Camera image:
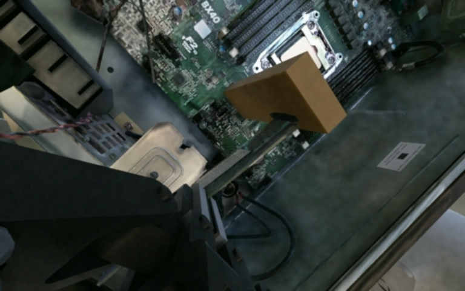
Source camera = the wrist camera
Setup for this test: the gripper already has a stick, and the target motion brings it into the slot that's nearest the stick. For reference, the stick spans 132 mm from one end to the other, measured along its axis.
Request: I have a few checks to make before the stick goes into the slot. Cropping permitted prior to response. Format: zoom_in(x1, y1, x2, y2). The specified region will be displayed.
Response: zoom_in(160, 30, 400, 270)
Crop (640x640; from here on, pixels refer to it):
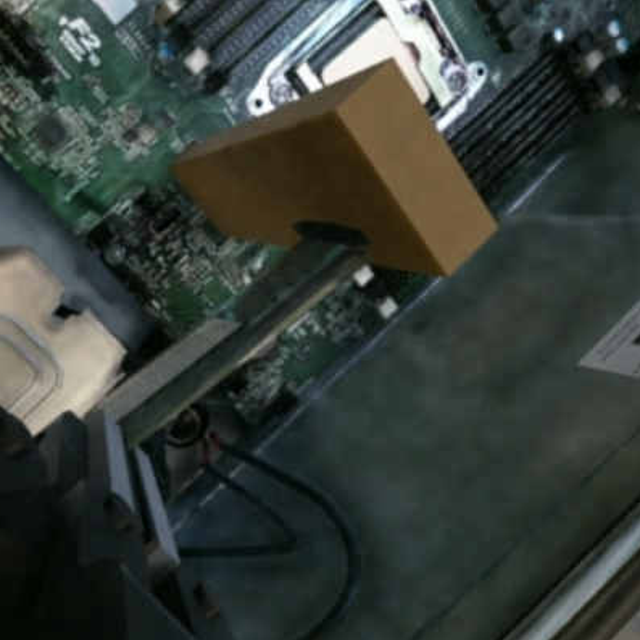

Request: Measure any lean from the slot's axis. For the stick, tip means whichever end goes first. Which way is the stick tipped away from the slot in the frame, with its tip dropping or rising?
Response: dropping

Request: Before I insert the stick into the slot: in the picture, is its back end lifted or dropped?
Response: Lifted

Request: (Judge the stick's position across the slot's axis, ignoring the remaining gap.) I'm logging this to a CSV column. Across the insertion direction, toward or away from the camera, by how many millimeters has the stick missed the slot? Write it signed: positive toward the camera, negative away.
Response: 19.3

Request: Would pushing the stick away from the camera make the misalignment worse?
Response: No

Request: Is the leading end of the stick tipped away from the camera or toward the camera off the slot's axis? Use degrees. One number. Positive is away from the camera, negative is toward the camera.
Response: -4

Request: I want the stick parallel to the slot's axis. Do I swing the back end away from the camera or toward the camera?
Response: Toward
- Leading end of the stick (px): [336, 244]
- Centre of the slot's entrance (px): [326, 233]
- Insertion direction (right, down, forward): [0.73, -0.68, 0.05]
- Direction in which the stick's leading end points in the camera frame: [0.78, -0.62, -0.03]
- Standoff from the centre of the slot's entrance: 6.6 mm
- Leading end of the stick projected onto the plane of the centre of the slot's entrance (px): [358, 223]
